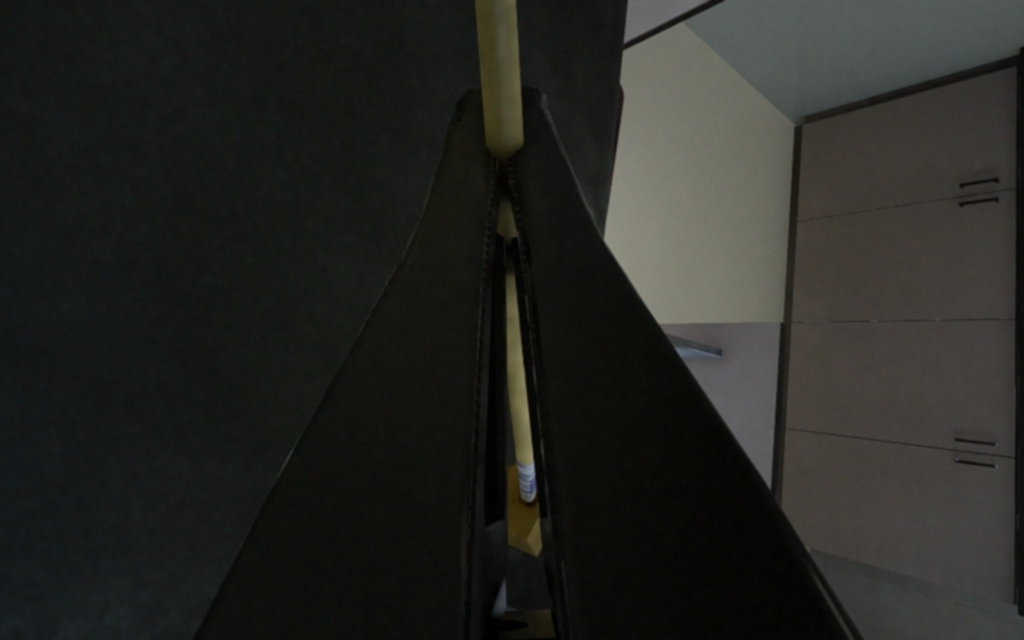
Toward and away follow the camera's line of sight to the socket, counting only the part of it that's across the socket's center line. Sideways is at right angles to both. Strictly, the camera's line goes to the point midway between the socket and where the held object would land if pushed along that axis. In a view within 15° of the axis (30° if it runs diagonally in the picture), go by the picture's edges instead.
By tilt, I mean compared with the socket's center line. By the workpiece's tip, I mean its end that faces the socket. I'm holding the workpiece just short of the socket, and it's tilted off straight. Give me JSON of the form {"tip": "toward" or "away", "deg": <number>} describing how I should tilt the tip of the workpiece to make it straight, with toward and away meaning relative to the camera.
{"tip": "toward", "deg": 5.7}

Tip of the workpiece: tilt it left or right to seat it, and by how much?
Right by 3.8°

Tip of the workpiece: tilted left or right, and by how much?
Left by 3.8°

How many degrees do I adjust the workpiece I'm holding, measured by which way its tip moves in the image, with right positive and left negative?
3.8°
